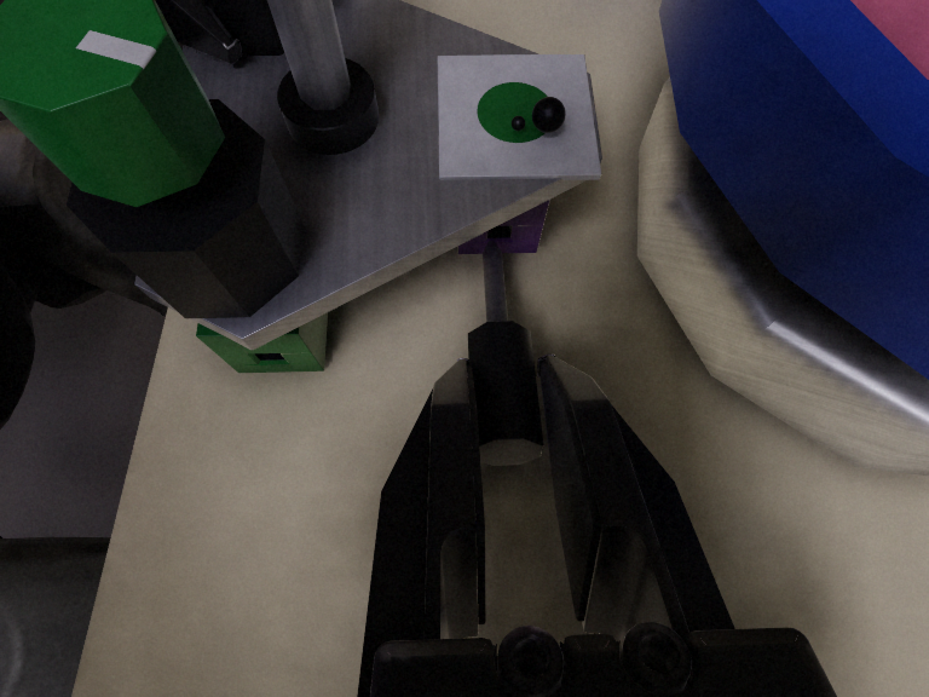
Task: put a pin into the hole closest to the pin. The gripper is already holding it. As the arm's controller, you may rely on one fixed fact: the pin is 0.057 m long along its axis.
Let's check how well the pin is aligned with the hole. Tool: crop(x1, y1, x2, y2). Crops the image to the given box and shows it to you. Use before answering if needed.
crop(410, 180, 600, 370)
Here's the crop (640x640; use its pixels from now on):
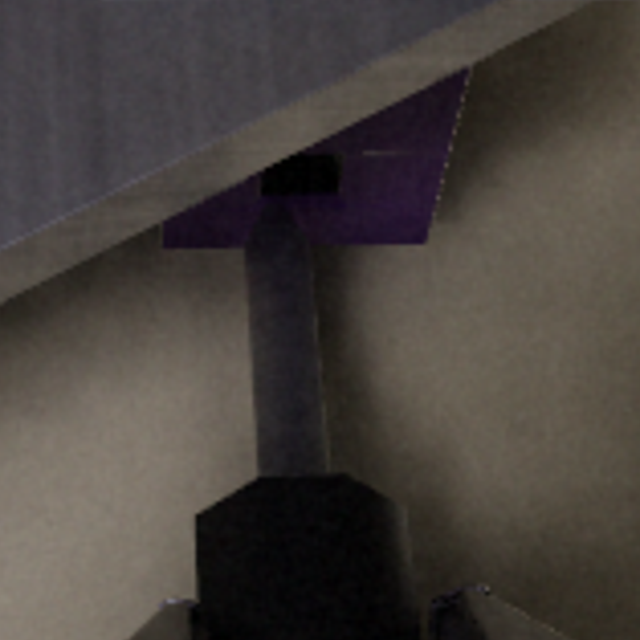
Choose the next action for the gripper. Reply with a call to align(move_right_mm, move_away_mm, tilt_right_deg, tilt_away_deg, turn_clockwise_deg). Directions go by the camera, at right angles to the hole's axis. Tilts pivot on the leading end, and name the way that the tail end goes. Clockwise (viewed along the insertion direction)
align(2.4, 2.2, -1, 11, 0)
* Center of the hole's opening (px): (302, 179)
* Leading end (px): (273, 209)
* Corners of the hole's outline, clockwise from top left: (264, 157), (345, 155), (340, 200), (262, 202)
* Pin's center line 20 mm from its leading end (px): (289, 421)
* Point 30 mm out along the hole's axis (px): (321, 538)
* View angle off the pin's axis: 47 degrees
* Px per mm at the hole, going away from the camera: 7.1
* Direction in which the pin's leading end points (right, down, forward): [-0.03, -0.84, 0.54]
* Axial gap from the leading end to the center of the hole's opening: 4 mm
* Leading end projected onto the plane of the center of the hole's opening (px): (271, 165)
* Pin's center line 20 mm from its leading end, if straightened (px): (284, 450)
